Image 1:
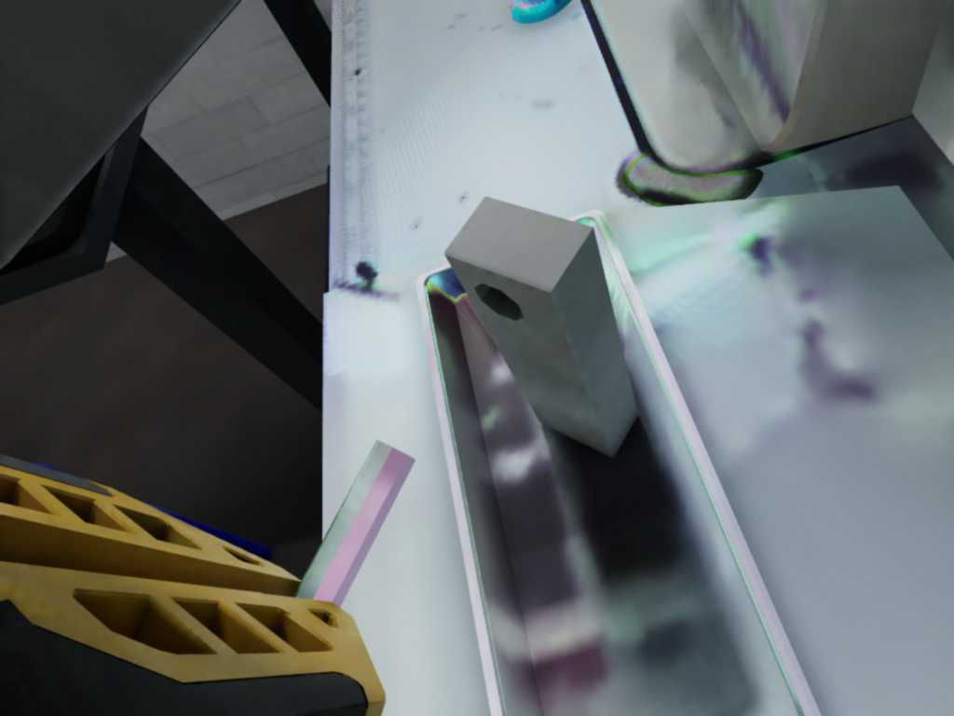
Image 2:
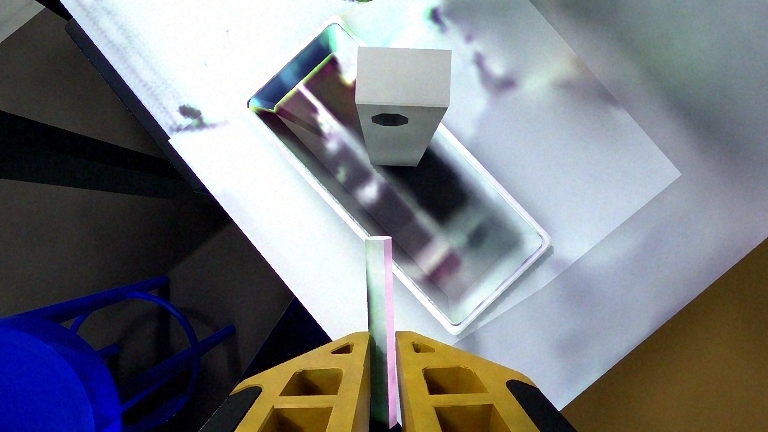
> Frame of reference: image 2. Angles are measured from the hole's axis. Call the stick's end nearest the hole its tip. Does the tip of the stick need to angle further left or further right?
Further right

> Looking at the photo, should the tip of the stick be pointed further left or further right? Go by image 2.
It should be pointed further right.

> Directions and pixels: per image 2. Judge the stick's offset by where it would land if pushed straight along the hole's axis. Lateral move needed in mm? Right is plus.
1.9 mm

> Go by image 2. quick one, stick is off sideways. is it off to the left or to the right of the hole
to the left

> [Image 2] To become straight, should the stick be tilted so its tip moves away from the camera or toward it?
It should be tilted so its tip moves away from the camera.

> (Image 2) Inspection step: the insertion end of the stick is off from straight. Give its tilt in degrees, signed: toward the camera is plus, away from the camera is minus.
6°

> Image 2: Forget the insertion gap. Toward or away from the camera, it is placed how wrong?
Too far away from the camera

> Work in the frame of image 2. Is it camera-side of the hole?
No.

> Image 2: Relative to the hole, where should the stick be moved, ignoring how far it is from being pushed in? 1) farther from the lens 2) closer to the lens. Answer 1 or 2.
2
